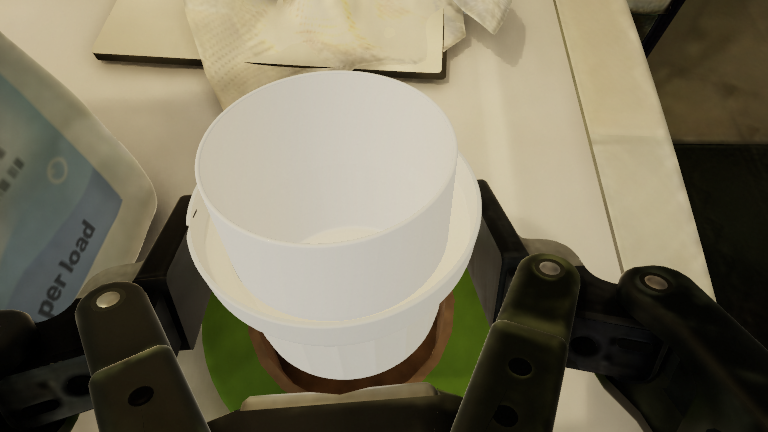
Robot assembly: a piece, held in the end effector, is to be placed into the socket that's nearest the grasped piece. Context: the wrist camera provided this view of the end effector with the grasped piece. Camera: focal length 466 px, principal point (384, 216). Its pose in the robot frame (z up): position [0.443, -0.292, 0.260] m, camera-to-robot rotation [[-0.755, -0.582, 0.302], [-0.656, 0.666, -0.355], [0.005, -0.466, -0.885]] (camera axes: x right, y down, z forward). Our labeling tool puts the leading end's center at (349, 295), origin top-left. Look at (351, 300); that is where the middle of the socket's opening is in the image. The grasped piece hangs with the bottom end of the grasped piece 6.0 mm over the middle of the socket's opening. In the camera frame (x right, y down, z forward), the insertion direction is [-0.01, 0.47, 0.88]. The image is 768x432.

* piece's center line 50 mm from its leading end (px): (334, 190)
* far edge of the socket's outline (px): (335, 218)
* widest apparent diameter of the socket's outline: 190 px
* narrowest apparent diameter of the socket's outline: 182 px

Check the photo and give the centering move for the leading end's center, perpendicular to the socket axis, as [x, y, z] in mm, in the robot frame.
[-0.1, -0.1, 0.0]
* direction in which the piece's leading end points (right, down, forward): [0.02, 0.65, 0.76]

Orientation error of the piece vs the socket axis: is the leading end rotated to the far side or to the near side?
near side

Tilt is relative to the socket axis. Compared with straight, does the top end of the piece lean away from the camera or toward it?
away
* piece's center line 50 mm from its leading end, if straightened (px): (336, 227)

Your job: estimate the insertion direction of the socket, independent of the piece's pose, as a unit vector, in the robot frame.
[0.00, 0.00, -1.00]
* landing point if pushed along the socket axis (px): (350, 300)
